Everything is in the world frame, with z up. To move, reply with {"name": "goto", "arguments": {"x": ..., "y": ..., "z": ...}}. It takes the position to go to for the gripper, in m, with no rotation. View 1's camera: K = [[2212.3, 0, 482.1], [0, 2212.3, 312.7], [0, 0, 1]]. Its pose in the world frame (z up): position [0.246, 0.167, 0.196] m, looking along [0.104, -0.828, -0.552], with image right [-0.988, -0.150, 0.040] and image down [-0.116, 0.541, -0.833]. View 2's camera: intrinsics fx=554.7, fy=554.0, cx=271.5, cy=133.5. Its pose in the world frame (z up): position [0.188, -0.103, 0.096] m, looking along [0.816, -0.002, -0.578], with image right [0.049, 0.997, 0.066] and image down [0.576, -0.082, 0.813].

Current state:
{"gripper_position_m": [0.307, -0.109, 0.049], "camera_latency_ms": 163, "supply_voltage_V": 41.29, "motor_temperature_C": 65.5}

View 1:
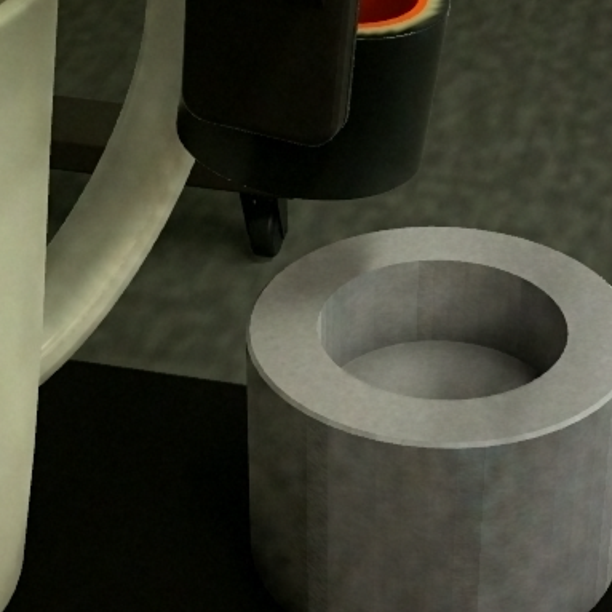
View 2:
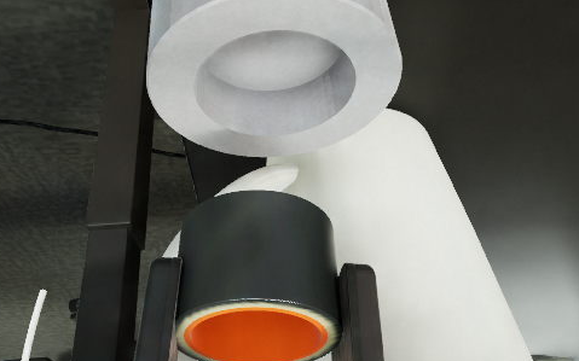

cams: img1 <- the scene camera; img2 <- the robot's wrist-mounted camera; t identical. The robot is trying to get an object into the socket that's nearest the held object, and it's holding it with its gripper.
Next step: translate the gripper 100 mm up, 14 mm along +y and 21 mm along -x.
{"name": "goto", "arguments": {"x": 0.286, "y": -0.095, "z": 0.149}}
